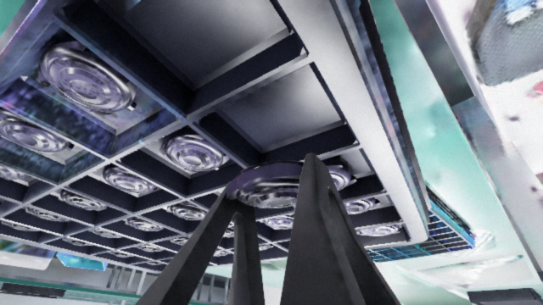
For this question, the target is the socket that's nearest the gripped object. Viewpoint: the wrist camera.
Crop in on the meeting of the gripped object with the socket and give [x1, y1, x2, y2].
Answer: [160, 35, 430, 305]
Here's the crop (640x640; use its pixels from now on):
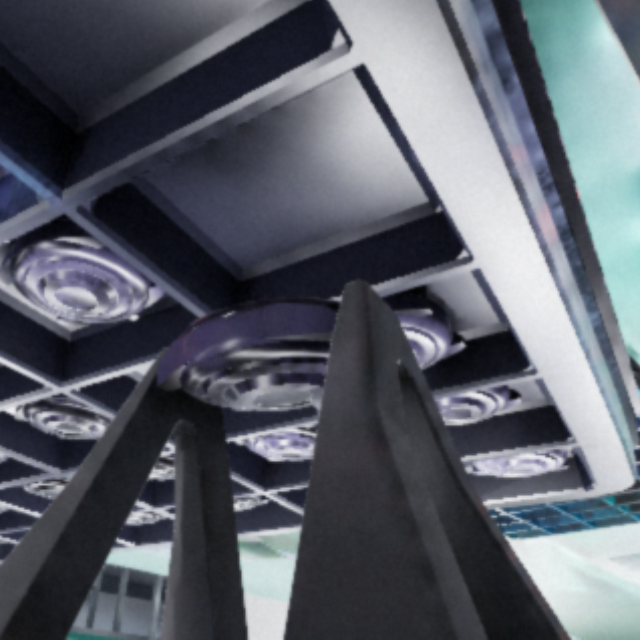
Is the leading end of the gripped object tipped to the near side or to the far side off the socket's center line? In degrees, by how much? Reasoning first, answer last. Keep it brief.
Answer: Leading end at (277, 336)
10 mm back along its center line: (281, 385)
If it were straight, that would be at (275, 382)
The difference has a component of 3.9 px to the far side
At about 2.38 px/mm, that's 3.9 / 2.38 = 1.6 mm
Its rear end leans asin(1.6 / 10) = 9° that way, so its leading end points to the near side
Answer: 9 degrees to the near side
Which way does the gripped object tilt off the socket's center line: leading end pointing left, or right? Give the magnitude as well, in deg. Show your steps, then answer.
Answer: Leading end at (277, 336)
10 mm back along its center line: (281, 385)
If it were straight, that would be at (275, 382)
The difference has a component of 6.1 px right
At about 5.29 px/mm, that's 6.1 / 5.29 = 1.2 mm
Its rear end leans asin(1.2 / 10) = 7° that way, so its leading end points left
Answer: 7 degrees left
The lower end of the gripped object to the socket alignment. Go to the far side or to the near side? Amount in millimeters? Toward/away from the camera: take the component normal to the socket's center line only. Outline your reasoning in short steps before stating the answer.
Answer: Leading end at (277, 336), socket at (281, 235)
Gap along the axis ≈ 26.1 mm
Pushed straight in, it lands at (280, 236)
Its miss has a component of 0.7 px to the far side
Scale that way ≈ 2.91 px/mm
Offset = 0.7 / 2.91 = 0.2 mm
Answer: 0.2 mm to the near side
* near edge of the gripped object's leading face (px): (280, 293)
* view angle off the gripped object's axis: 69 degrees
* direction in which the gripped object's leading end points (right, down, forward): [-0.08, -0.89, 0.45]
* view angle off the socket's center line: 49 degrees
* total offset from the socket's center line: 0.3 mm
